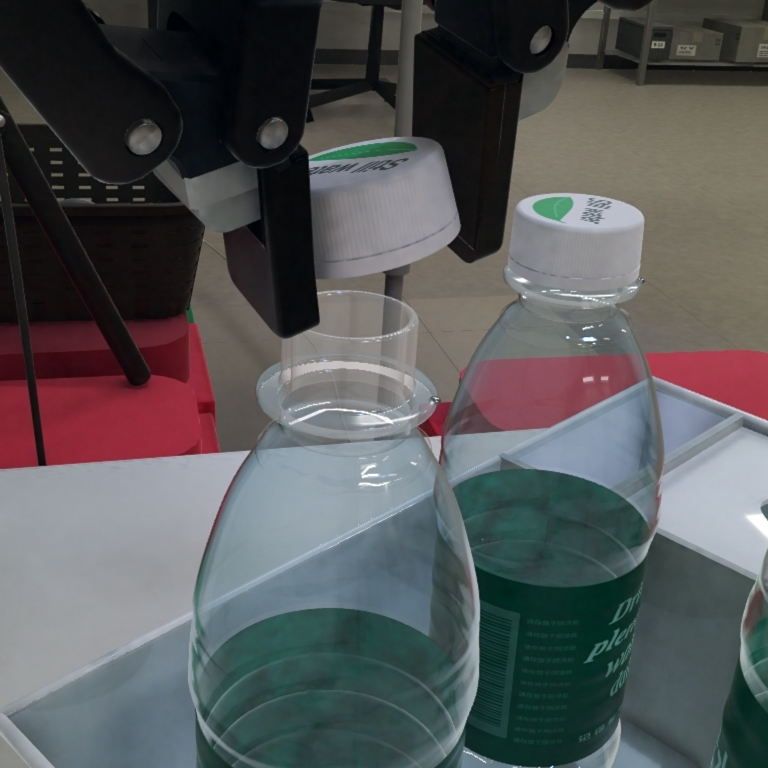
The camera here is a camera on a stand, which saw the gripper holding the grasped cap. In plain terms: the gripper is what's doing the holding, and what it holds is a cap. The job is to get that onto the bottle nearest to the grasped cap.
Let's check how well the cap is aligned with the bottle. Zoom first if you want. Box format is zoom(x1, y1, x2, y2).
zoom(270, 100, 560, 390)
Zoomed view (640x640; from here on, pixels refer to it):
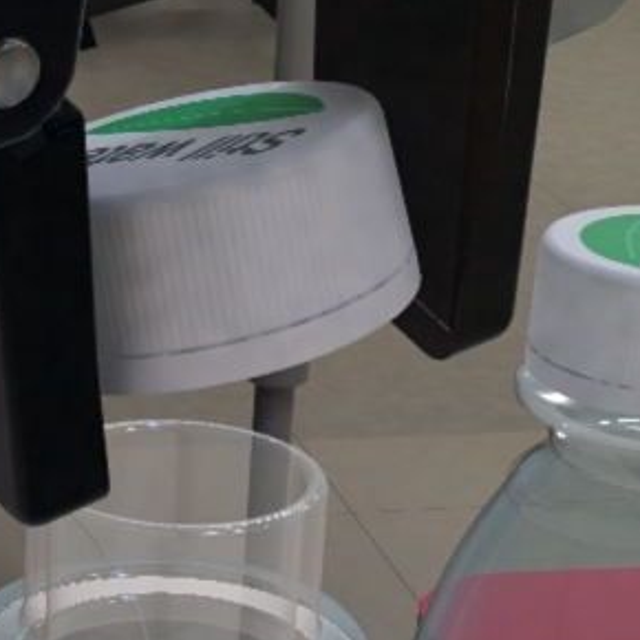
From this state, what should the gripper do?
Tilt the cap's top 15.1° right, pivoting on its lower end. Move the cap 3.2 mm left and 1.3 mm toward the camera. Then push it straight on.
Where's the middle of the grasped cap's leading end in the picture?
x=223, y=319
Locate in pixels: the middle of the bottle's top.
x=177, y=470
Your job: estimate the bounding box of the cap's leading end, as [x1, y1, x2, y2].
[29, 249, 421, 396]
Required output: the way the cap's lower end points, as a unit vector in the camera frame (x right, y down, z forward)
[0.21, 0.88, 0.42]
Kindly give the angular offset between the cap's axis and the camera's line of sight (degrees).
72.7°
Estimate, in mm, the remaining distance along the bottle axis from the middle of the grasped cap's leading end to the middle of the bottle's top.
13.0 mm
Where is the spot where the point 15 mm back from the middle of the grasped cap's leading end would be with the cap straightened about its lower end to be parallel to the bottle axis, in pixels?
x=233, y=137
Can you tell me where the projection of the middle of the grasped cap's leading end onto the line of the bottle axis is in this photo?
x=184, y=321
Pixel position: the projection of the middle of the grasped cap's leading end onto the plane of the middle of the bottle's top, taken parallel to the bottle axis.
x=215, y=466
